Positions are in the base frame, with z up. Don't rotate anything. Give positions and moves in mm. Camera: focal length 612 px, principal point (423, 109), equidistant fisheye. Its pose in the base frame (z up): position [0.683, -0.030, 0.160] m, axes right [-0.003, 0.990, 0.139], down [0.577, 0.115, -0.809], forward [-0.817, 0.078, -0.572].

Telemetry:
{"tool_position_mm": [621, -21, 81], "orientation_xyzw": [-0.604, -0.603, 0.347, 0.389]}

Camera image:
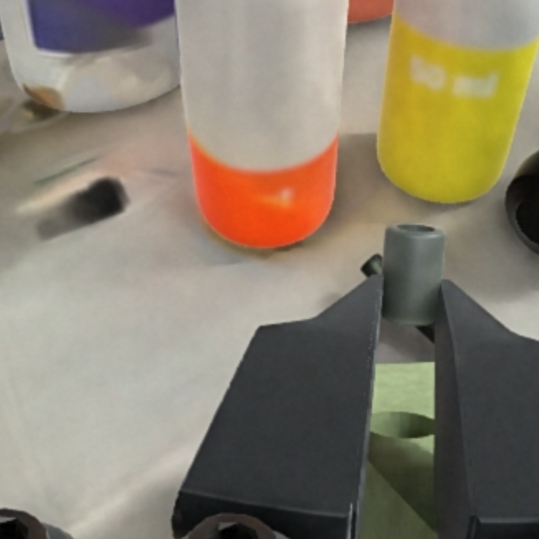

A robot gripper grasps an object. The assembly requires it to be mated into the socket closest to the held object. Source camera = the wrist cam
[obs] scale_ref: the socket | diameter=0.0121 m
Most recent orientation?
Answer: [-0.604, -0.603, 0.347, 0.389]
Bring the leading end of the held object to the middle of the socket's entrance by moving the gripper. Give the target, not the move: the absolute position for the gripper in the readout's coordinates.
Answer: [636, -21, 73]
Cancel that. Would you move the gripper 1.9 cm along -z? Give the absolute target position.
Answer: [621, -21, 62]
